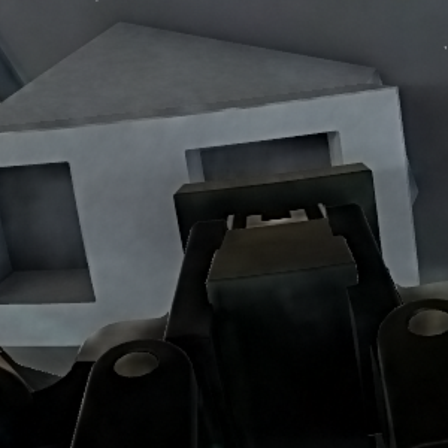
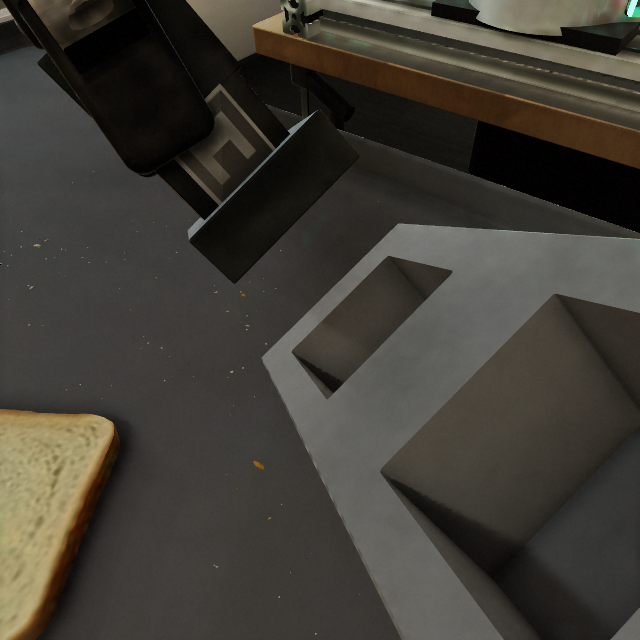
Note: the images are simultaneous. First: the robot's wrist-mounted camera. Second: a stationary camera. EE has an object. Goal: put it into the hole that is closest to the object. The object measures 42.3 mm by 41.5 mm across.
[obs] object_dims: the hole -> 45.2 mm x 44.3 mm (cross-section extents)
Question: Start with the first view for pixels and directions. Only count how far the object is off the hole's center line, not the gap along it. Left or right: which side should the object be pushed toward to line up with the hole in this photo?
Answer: left
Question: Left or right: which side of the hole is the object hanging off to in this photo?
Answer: right
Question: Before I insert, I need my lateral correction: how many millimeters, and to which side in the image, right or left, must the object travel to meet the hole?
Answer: 2 mm, left
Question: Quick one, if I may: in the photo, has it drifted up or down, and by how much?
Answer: Down, 2 mm
